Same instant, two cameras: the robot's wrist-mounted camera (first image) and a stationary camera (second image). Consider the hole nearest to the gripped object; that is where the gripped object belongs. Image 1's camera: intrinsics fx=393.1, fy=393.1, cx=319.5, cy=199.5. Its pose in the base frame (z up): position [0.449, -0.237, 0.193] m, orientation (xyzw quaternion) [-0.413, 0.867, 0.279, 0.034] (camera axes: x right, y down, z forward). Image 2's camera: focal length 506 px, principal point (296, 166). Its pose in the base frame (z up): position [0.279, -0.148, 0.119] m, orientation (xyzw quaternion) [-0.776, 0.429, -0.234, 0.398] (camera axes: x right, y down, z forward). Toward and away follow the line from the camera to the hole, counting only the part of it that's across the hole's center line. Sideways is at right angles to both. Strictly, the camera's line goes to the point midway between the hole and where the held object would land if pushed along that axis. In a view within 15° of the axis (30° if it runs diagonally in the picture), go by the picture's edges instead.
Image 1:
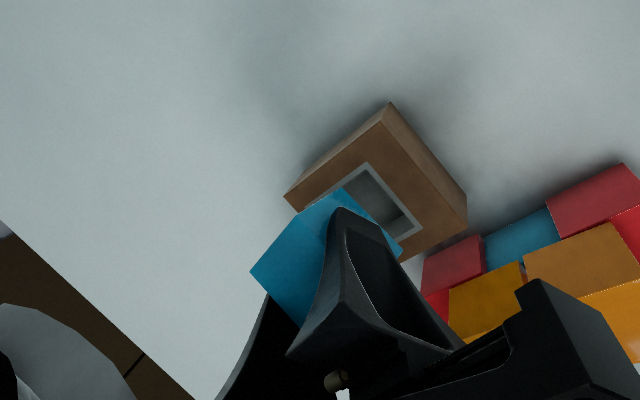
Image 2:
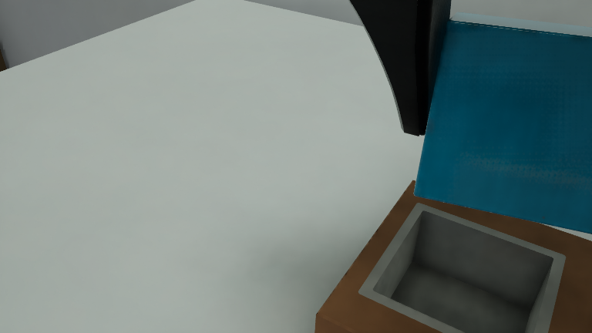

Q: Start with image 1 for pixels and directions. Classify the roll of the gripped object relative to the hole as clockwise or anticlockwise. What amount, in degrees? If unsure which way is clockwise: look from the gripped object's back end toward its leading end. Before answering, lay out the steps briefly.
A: Across its leading end, its midline runs from (318, 213) to (376, 273)
Matched to the hole, that would run from (323, 208) to (370, 277)
So it's rolled about 12° anticlockwise
So: Anticlockwise, 12°
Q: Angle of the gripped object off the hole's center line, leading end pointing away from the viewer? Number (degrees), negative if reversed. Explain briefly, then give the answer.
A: Leading end at (346, 243)
30 mm back along its center line: (315, 271)
If it were straight, that would be at (329, 283)
The difference has a component of 3.7 px toward the viewer
At about 1.84 px/mm, that's 3.7 / 1.84 = 2.0 mm
Its back end leans asin(2.0 / 30) = 4° that way, so its leading end points away from the viewer
So: +4
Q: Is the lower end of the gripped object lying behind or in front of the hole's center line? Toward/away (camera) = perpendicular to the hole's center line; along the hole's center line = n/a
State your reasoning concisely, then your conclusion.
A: Image 1: leading end at (346, 243), hole at (361, 217)
Image 2: leading end at (499, 185), hole at (466, 273)
Let g be the gap along the axis, d the offset away from image 1's camera, and s the offset to the right in image 1
s ≈ -2.0 mm
In image 1 it looks 13.9 mm out along the axis: 0.53 g + 0.85 d + 0.01 s = 13.9
In image 2 it looks 23.8 mm out along the axis: 0.73 g - 0.3 d - 0.62 s = 23.8
Solving: g = 30.0 mm, d = -2.3 mm
So: In front
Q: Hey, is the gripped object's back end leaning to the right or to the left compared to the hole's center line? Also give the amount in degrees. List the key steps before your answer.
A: Leading end at (346, 243)
30 mm back along its center line: (315, 271)
If it were straight, that would be at (329, 283)
The difference has a component of 17.4 px to the left
At about 2.46 px/mm, that's 17.4 / 2.46 = 7.1 mm
Its back end leans asin(7.1 / 30) = 14° that way, so its leading end points to the right
So: Left, 14°
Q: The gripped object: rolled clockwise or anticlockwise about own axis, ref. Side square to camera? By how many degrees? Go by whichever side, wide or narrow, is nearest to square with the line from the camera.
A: Anticlockwise, 2°
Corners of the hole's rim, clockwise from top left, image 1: (311, 208), (366, 168), (415, 226), (357, 259)
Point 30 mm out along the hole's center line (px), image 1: (348, 248)
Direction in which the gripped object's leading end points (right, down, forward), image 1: [0.48, -0.30, 0.83]
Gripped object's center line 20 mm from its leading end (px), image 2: (519, 108)
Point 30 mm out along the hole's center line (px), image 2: (492, 189)
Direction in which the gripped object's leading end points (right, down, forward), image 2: [-0.09, 0.93, 0.36]
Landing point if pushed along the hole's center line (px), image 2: (473, 268)
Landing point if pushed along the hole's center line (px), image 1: (359, 212)
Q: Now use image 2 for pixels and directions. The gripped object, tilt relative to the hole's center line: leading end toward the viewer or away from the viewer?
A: Toward
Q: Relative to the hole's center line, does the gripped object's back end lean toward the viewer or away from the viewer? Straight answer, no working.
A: Away
